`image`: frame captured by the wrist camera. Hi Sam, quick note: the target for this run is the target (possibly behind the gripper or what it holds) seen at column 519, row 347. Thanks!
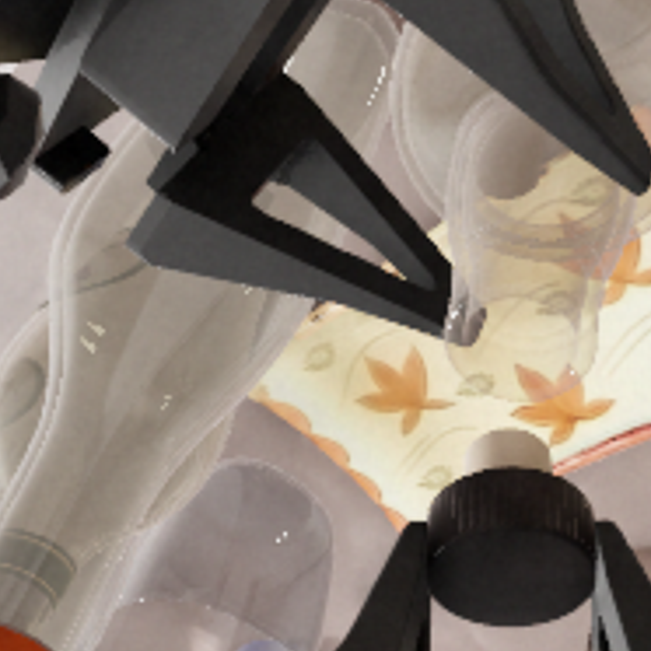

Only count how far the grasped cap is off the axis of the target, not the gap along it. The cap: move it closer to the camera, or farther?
Closer
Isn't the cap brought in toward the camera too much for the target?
No
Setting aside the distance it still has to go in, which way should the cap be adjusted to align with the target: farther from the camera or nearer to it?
Nearer
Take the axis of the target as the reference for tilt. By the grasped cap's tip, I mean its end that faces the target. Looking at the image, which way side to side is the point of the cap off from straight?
Left
